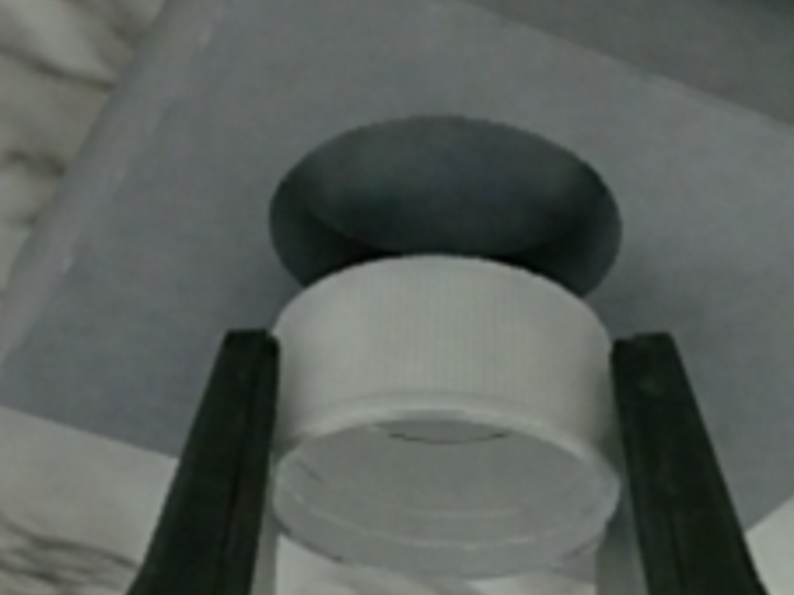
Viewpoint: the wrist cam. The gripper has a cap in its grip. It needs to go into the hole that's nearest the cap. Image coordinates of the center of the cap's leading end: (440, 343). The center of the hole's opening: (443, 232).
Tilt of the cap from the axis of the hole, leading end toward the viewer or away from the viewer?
toward

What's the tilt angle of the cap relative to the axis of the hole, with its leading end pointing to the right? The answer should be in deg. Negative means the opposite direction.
-0.4

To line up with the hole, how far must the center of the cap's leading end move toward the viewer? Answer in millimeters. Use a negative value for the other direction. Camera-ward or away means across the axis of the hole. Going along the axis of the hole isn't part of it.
4.3

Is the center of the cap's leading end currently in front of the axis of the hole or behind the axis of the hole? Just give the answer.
behind

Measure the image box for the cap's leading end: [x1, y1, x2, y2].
[272, 249, 610, 425]

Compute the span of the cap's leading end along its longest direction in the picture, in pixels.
338 px

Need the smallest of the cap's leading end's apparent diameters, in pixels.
176 px

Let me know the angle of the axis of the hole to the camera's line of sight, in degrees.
52.4 degrees

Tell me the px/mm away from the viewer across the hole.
6.8

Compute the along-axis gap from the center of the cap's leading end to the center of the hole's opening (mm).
8.9 mm

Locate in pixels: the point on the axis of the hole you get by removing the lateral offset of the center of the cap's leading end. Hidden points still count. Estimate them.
(441, 314)

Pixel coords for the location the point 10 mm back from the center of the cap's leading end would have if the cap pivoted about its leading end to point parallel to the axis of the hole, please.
(437, 443)

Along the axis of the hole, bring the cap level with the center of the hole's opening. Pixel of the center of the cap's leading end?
(442, 261)

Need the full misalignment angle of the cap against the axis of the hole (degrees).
3.9 degrees
